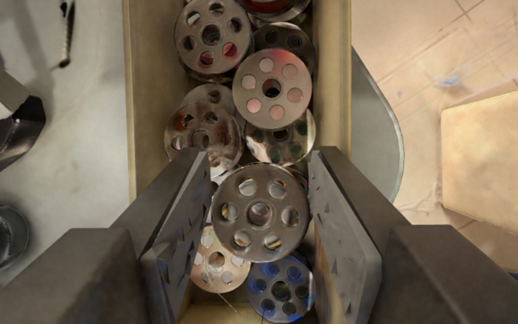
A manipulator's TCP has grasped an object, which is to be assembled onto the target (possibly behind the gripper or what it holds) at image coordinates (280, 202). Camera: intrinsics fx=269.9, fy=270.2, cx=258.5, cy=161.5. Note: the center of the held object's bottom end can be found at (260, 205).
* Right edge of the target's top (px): (316, 203)
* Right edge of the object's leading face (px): (304, 205)
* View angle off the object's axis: 13°
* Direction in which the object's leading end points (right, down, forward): [0.02, -0.06, 1.00]
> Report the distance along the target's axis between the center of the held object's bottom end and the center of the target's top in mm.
Unclear from nearly end-on: about 12 to 23 mm. A look from the side would settle it.
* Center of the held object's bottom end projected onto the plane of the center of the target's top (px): (264, 196)
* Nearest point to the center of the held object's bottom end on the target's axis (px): (279, 213)
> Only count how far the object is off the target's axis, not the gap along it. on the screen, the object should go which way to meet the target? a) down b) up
a
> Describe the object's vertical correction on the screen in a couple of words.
Move it down
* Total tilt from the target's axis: 4°
